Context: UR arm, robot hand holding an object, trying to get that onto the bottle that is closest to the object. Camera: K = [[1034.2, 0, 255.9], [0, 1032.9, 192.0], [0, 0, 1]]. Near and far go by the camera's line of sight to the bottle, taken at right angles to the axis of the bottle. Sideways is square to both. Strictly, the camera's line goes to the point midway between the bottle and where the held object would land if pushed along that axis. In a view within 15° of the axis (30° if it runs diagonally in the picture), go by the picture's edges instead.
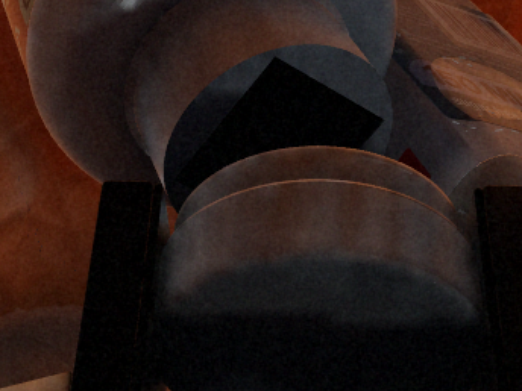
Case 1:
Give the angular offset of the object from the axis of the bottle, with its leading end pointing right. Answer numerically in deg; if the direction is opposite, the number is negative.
23
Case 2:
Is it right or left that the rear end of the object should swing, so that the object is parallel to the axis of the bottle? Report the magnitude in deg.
Right, 23°
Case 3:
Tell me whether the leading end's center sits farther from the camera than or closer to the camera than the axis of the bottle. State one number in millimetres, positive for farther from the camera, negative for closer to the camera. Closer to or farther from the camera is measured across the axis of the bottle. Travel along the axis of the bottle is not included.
6.1
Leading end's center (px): [316, 246]
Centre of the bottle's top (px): [281, 150]
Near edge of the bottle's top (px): [232, 65]
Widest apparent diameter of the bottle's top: 246 px
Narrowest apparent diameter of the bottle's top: 177 px
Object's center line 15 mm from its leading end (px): [317, 346]
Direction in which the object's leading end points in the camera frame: [0.04, -0.75, 0.66]
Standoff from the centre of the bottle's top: 12.0 mm
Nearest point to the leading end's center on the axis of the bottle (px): [316, 208]
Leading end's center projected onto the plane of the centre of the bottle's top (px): [282, 187]
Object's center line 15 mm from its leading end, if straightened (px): [366, 331]
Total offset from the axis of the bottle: 6.6 mm
